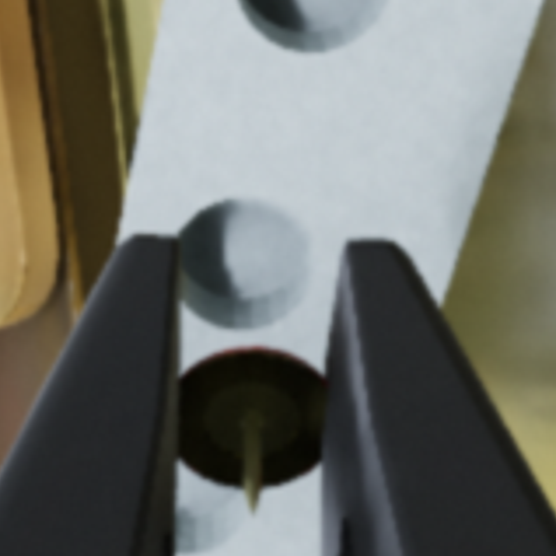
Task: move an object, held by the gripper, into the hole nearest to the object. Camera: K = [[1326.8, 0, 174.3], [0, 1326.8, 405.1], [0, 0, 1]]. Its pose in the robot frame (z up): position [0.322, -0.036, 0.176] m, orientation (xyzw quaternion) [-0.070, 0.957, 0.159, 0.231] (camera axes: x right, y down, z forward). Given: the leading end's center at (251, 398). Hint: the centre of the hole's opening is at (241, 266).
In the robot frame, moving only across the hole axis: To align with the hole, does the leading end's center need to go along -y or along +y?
+y
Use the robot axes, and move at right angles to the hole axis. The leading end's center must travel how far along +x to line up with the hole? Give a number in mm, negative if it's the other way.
0.3
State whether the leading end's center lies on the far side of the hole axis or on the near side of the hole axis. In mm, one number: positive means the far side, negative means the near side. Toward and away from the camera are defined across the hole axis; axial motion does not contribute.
-5.8
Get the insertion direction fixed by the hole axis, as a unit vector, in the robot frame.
[0.44, -0.18, -0.88]
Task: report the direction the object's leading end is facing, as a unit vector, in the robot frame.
[0.43, -0.31, -0.85]
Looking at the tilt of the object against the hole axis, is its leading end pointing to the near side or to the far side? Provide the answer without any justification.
near side
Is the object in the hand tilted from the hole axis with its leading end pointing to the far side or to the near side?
near side
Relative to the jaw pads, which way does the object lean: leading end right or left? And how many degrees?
0°
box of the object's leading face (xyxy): [171, 332, 331, 460]
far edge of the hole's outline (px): (243, 330)
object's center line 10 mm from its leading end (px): (252, 504)
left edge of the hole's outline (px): (169, 268)
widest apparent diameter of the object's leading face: 160 px
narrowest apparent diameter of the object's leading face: 127 px
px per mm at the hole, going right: 11.5
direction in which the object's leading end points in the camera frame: [0.04, -0.61, 0.79]
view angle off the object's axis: 37°
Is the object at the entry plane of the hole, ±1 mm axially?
no
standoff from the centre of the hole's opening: 33.5 mm
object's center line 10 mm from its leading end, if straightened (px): (254, 486)
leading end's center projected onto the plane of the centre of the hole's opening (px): (244, 203)
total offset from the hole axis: 5.8 mm
